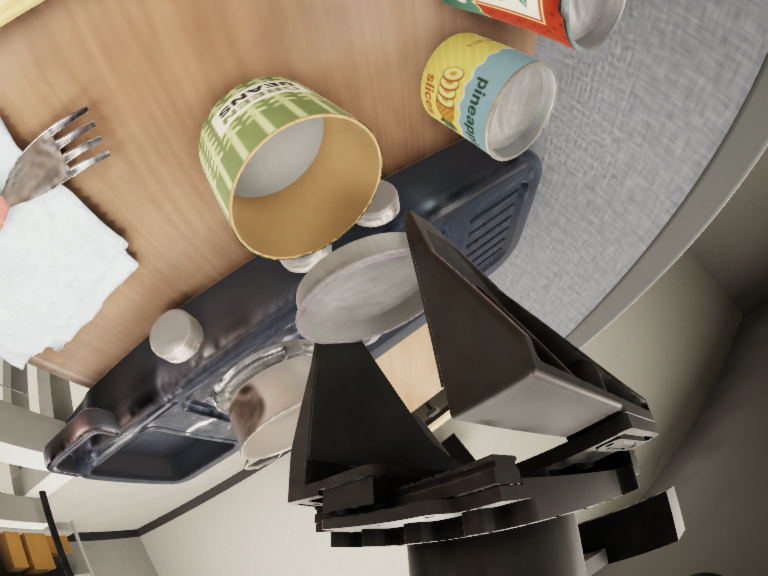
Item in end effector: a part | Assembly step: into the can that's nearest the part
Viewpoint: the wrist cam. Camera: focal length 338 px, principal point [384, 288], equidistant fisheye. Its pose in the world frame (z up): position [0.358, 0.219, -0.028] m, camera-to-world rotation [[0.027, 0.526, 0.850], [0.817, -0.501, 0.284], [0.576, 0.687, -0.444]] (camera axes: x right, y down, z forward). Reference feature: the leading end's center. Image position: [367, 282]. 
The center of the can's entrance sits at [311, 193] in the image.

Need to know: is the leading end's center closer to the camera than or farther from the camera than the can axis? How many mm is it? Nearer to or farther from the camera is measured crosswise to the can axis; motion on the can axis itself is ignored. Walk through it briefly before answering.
Leading end at [367, 282], can at [311, 193]
Gap along the axis ≈ 26.1 mm
Pushed straight in, it lands at [334, 242]
Its miss has a component of 51.6 px farther from the camera
Scale that way ≈ 1.64 px/mm
Offset = 51.6 / 1.64 = 31.5 mm
Answer: Farther, 31.5 mm

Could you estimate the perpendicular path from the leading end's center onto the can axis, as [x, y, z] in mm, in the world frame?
[-31.5, -4.8, 0.0]

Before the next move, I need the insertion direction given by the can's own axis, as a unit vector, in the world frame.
[0.00, 0.00, -1.00]

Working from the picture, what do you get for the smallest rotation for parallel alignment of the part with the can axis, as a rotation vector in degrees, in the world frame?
[-14, -2, 0]

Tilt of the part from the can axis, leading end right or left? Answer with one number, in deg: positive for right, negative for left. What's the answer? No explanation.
14

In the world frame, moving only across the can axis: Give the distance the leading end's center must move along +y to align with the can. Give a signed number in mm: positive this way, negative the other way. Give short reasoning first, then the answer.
Move right ≈ 5.2 mm, along [-0.31, 0.95, 0.00]
Move farther from the camera ≈ -31.5 mm, along [0.95, 0.31, 0.00]
y: 5.2 × 0.95 + -31.5 × 0.31 = -4.8 mm
Answer: -4.8
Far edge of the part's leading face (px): [388, 306]
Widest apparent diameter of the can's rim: 165 px
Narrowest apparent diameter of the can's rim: 119 px
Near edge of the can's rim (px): [268, 139]
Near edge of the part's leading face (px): [337, 247]
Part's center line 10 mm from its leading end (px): [376, 303]
